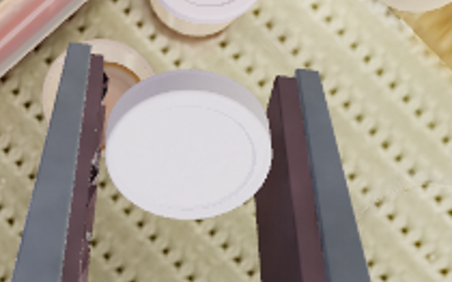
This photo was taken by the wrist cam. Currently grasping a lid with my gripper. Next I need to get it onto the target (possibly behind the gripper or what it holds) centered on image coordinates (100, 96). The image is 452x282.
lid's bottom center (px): (187, 135)
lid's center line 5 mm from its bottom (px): (187, 157)
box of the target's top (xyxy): [41, 38, 159, 155]
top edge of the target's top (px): (100, 37)

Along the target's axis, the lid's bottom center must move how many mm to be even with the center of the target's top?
Can't tell exactly when looking along the axis: about 18 to 36 mm. A look from the side would help.
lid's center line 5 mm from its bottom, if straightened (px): (189, 134)
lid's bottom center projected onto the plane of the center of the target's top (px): (176, 140)

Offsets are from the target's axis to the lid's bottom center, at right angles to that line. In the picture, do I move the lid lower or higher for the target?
Move it higher in the picture.

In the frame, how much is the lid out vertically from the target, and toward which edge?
7.9 mm, toward the bottom edge

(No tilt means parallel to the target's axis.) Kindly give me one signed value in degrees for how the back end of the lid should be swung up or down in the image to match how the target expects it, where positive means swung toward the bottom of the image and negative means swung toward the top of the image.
-39°

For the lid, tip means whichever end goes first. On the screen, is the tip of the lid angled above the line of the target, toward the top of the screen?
Yes

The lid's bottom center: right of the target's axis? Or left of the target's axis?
right
